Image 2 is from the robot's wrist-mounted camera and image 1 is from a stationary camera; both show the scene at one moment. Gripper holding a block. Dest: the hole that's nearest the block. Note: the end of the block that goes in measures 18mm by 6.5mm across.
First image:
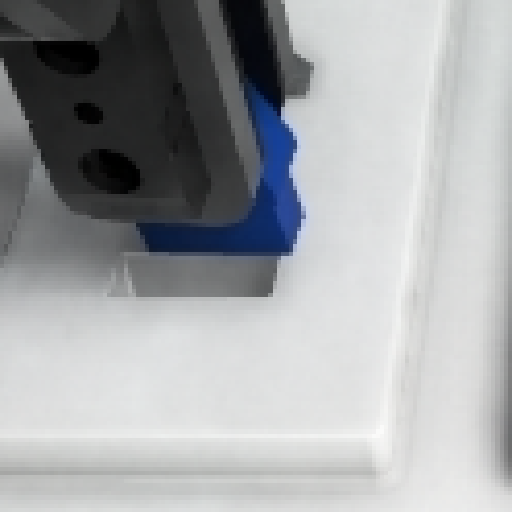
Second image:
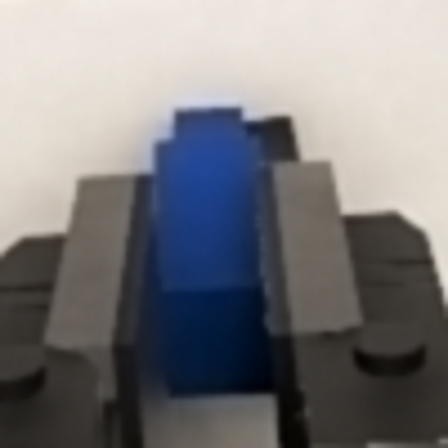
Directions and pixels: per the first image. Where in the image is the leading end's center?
(226, 234)
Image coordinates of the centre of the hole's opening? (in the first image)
(193, 274)
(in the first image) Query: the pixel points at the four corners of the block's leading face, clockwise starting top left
(164, 214), (305, 214), (291, 255), (148, 253)
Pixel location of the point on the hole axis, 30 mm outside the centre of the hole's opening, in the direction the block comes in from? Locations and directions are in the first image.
(137, 68)
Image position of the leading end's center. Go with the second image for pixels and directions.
(214, 198)
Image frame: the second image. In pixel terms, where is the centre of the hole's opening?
(270, 221)
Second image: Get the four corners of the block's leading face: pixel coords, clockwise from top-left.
(173, 109), (242, 106), (254, 286), (185, 289)
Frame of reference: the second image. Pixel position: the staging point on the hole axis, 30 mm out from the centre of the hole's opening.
(258, 362)
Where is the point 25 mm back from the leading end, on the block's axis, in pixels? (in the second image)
(216, 336)
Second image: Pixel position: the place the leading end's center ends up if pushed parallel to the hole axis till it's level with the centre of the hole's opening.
(215, 191)
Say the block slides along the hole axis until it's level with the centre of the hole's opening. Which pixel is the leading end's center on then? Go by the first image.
(229, 246)
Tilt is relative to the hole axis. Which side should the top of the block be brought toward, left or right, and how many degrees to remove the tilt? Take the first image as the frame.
Right, 6°
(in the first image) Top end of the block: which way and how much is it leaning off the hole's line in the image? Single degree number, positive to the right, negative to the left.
-6°
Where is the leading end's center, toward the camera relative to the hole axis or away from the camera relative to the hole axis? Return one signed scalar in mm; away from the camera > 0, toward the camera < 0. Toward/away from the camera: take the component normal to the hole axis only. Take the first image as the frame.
3
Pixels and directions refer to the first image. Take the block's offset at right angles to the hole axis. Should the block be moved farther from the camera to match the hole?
No
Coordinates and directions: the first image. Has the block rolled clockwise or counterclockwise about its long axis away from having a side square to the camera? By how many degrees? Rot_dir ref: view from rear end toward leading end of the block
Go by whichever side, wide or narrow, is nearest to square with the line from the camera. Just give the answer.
clockwise, 31°
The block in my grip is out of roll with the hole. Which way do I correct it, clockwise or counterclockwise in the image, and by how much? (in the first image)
Counterclockwise, by 7°.
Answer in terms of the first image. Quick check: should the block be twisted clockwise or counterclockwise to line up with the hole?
counterclockwise
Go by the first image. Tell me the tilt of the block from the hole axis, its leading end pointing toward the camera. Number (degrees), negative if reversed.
-1
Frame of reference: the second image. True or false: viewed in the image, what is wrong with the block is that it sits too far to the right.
False
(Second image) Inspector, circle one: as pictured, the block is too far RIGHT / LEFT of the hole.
Left
